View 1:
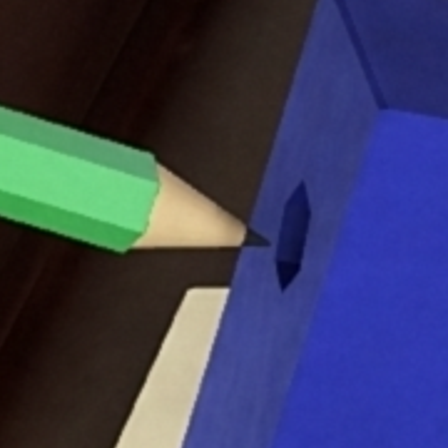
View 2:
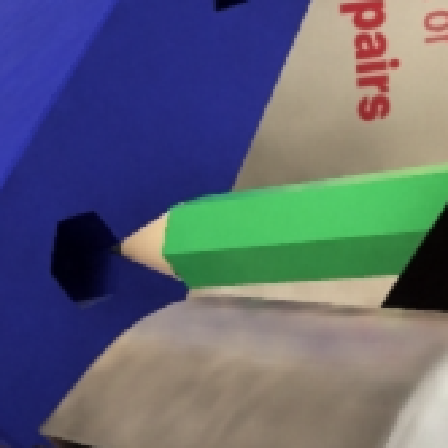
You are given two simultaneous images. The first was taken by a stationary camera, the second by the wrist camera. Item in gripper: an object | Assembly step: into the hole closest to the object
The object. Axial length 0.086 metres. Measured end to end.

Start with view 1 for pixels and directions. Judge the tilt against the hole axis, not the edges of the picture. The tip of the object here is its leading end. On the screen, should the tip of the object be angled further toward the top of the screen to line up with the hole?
Yes
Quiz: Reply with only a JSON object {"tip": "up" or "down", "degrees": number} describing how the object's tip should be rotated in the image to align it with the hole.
{"tip": "up", "degrees": 7}
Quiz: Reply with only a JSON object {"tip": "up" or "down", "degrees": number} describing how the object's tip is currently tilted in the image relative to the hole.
{"tip": "down", "degrees": 7}
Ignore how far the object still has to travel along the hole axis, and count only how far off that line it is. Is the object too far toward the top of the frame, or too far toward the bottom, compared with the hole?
Too far toward the bottom
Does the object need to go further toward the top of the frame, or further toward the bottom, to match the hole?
Further toward the top
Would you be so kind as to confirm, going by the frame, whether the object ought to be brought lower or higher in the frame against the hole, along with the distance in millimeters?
Higher, 0.9 mm
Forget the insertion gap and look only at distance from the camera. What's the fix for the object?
Move it toward the camera.
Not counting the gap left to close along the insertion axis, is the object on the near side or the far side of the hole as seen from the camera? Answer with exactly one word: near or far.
far
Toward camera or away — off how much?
1.6 mm away from the camera.
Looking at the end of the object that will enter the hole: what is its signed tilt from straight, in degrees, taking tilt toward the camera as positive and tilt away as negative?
-6°
